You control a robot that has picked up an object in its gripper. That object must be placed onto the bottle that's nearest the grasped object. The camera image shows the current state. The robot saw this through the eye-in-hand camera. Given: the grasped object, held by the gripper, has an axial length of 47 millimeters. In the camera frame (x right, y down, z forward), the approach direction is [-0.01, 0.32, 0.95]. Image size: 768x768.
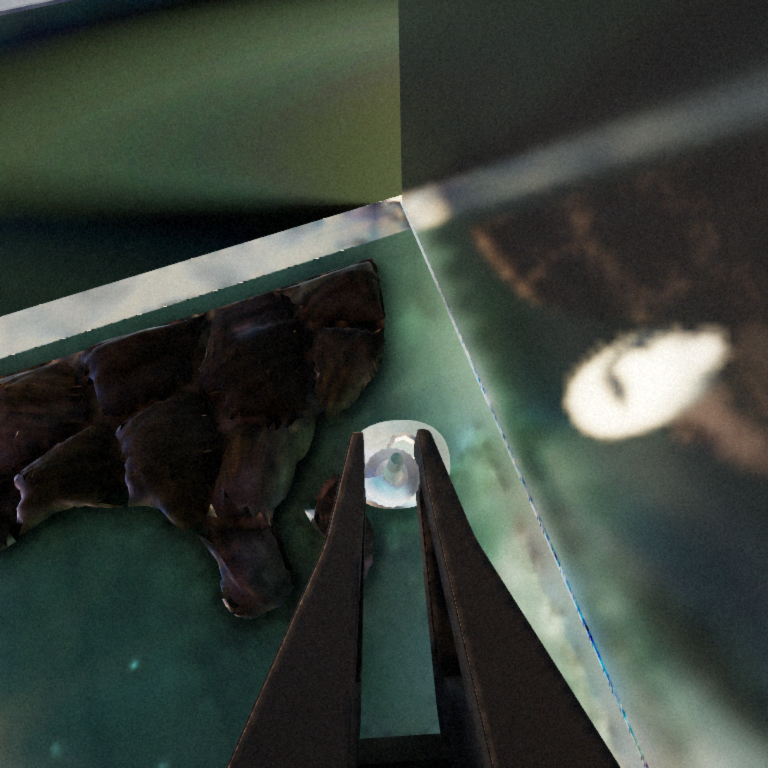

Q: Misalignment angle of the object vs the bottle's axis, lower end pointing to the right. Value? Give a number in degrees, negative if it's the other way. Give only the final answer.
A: 0
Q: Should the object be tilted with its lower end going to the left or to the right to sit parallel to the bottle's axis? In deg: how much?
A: 0 degrees
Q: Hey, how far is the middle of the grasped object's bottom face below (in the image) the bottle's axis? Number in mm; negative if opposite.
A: 12
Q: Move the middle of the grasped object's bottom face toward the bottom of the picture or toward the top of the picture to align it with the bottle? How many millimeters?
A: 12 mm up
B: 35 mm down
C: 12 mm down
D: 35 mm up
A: A
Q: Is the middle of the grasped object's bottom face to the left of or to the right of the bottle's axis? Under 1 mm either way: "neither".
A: Left
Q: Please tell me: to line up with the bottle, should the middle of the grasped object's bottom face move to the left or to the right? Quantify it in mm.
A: 5 mm right
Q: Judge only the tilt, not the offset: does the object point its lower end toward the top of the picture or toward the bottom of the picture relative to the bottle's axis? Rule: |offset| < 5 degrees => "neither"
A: neither
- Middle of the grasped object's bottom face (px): (390, 479)
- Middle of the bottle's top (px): (403, 448)
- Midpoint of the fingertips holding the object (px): (389, 437)
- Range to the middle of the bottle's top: 14.2 cm
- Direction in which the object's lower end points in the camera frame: [-0.01, 0.32, 0.95]
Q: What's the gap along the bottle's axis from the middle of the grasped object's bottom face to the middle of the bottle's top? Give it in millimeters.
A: Can't tell exactly when looking along the axis: roughly 7 to 22 mm. A side view would settle it.
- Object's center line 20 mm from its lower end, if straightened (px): (393, 472)
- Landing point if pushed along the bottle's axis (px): (389, 484)
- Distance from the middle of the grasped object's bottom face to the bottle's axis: 13 mm
